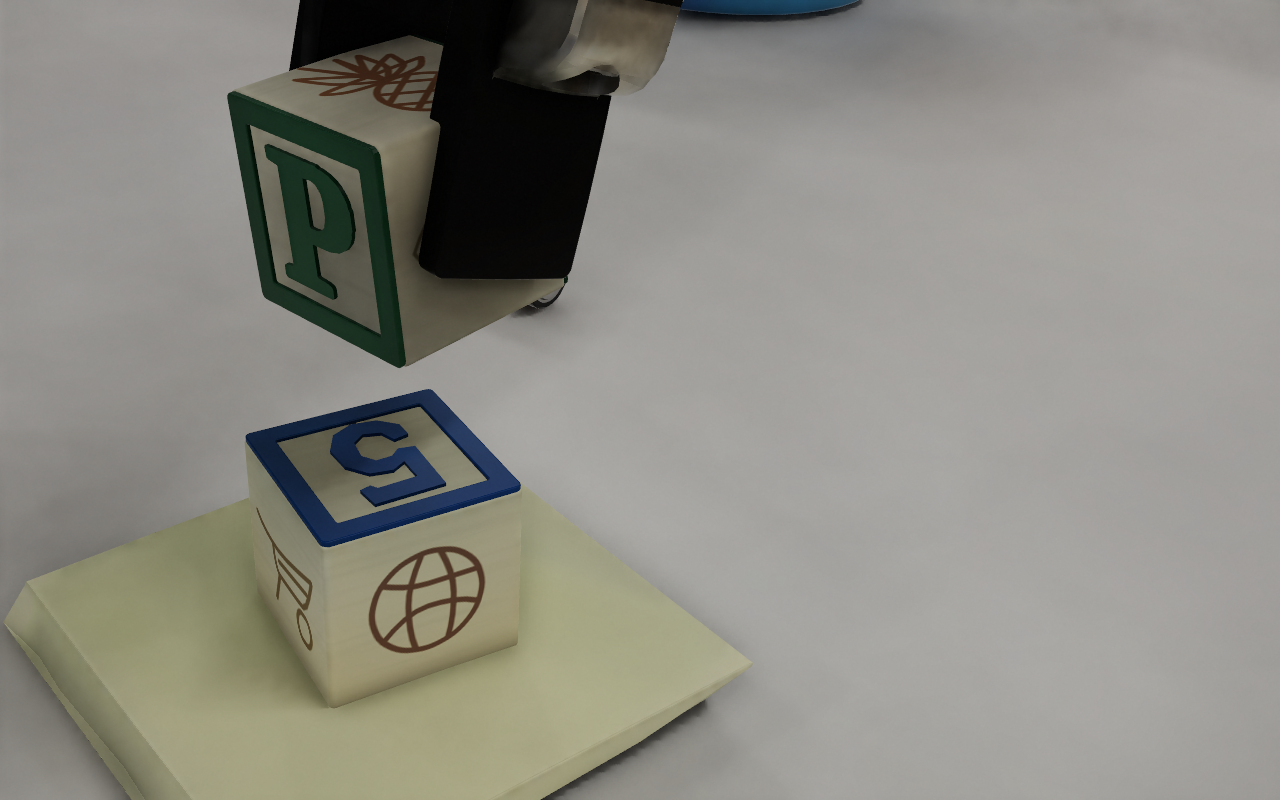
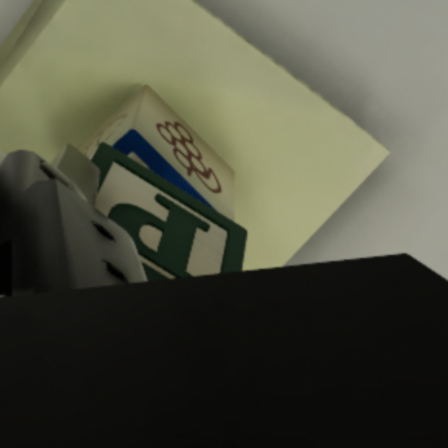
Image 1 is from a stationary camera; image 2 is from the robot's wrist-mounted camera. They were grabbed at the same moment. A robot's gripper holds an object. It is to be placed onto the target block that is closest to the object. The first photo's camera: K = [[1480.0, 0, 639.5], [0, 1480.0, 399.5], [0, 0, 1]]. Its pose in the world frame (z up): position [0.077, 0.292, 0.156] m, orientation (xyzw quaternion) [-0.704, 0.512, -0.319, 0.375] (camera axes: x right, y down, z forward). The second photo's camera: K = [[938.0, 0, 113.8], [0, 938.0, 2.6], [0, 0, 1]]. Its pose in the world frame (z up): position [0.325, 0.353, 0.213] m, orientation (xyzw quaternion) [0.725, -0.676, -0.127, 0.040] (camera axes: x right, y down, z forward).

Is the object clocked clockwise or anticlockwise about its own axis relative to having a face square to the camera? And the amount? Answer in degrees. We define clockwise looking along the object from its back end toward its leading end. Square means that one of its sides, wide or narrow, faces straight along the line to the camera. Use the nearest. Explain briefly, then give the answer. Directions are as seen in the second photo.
Across its leading end, its midline runs from (62, 202) to (204, 291)
Square to the camera, that would run from (56, 216) to (212, 277)
So it's rolled about 12° clockwise
Answer: 12° clockwise

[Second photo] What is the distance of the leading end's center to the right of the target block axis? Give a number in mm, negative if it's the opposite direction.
+1.2

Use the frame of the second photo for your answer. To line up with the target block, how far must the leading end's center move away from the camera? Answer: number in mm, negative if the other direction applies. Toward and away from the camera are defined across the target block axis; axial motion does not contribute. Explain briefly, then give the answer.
The second photo: leading end at (133, 246), target block at (131, 224)
The first photo: leading end at (416, 292), target block at (380, 459)
Let g be the gap along the axis, d the offset away from the second photo's camera, and s the offset to the right in the second photo
s ≈ 1.2 mm
In the second photo it looks 3.6 mm out along the axis: 0.46 g + 0.89 d - 0.01 s = 3.6
In the first photo it looks 22.5 mm out along the axis: 0.83 g - 0.46 d - 0.31 s = 22.5
Solving: g = 23.2 mm, d = -7.9 mm
Answer: +7.9

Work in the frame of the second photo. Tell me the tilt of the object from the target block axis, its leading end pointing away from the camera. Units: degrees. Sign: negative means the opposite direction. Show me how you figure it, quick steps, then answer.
If it were straight, the object would be seen about 29° from end-on
It's seen about 32° from end-on
Its back end leans 32 - 29 = 3° further from the camera, so its leading end points nearer to the camera
Answer: -3

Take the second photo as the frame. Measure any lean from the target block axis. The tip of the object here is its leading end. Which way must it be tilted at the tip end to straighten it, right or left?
left

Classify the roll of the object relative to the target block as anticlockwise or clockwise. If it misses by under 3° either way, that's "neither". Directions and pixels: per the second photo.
anticlockwise

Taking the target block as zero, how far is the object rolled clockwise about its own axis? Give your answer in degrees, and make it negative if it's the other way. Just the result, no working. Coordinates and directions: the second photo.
-15
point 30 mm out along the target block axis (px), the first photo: (374, 266)
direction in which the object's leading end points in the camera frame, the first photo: [0.02, 0.84, 0.54]
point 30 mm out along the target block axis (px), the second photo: (112, 304)
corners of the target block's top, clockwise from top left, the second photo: (30, 219), (131, 127), (236, 229), (132, 317)
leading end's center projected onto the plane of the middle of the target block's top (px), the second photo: (146, 191)
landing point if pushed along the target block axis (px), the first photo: (418, 435)

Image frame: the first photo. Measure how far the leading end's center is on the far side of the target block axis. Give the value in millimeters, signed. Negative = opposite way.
+5.9

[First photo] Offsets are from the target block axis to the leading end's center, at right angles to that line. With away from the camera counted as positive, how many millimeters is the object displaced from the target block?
5.9 mm
